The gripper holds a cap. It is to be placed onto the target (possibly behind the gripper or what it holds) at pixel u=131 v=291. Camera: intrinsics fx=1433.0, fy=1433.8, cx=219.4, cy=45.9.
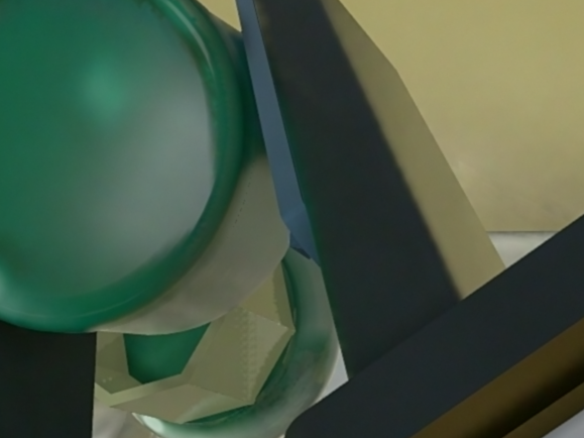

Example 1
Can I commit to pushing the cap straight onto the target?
No. Tilt the cap's rear end 5° toward the top of the picture and 8° further from the camera, pivoting on its leading end. Move the cap 13.8 mm toward the bottom of the picture and 14.1 mm further from the camera. Then push it straight on.
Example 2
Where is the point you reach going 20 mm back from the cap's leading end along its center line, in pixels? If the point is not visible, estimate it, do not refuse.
[73, 141]
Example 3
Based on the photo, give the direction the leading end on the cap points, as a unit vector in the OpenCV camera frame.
[0.35, 0.21, 0.91]
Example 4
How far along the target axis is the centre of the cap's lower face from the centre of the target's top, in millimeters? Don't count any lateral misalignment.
29.2 mm
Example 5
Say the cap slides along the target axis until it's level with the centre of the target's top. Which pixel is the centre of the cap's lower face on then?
[266, 231]
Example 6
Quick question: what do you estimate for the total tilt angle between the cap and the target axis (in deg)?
9°
